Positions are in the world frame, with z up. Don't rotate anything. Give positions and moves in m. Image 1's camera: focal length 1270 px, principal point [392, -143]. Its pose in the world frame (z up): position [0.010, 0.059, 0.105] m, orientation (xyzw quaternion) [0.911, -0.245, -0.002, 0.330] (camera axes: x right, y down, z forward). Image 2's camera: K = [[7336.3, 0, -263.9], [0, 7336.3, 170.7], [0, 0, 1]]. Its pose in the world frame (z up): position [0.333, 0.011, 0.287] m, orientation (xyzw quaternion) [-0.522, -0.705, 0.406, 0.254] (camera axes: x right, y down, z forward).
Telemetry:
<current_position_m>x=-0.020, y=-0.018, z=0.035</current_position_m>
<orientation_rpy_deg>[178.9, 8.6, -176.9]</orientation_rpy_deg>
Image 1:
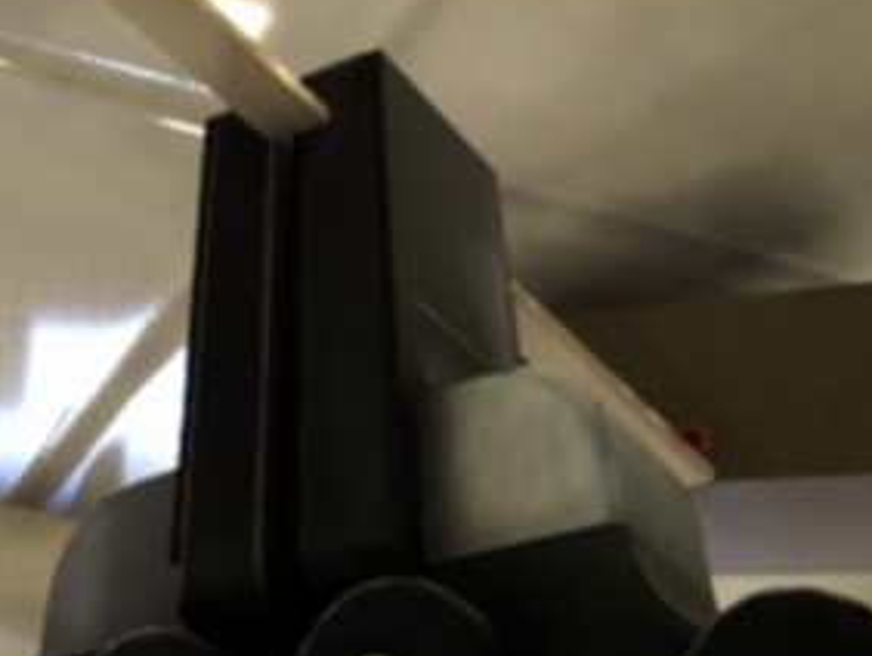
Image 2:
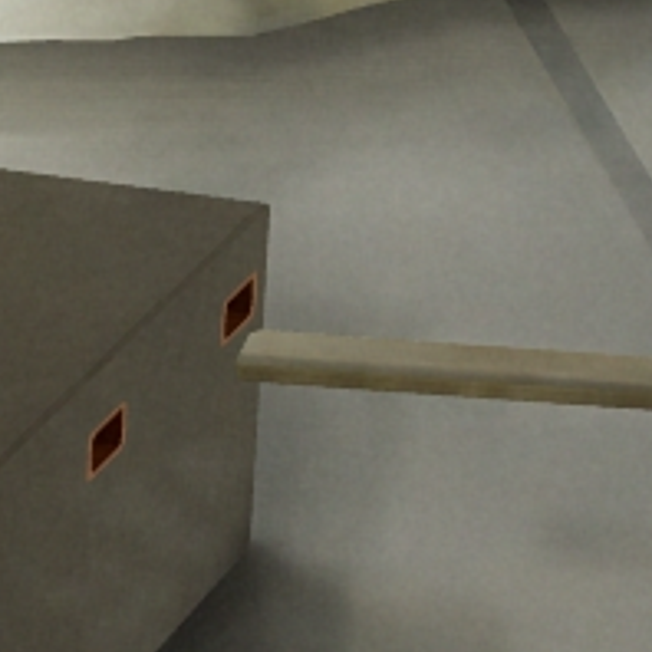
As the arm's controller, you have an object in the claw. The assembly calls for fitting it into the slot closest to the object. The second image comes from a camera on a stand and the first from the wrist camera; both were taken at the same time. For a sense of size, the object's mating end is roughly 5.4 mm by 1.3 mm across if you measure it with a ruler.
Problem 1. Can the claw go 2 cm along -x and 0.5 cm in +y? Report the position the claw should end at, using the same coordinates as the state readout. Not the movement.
x=-0.040, y=-0.013, z=0.035
